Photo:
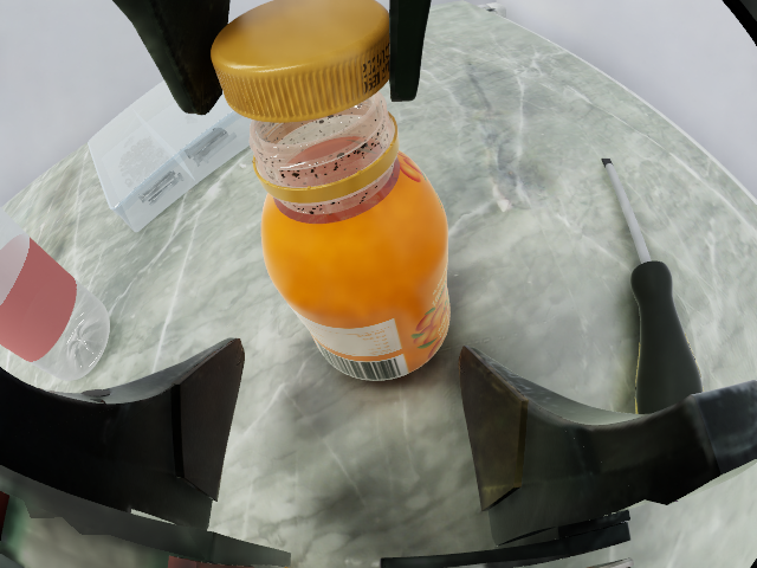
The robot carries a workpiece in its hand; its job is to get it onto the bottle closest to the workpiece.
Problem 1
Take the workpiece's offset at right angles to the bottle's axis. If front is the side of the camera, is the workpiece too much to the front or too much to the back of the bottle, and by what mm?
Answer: Too much to the front, 1.1 mm.
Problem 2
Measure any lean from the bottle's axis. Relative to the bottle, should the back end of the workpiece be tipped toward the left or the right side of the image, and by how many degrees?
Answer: Toward the left side, 4 degrees
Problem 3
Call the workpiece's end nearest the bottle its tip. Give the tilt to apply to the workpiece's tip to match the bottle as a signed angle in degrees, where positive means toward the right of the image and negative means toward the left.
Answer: +4°
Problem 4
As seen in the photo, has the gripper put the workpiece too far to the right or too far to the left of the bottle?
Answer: It has put it too far to the right.
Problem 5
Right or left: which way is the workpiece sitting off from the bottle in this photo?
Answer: right
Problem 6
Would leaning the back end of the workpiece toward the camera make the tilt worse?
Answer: Yes
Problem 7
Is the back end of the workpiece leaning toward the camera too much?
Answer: Yes
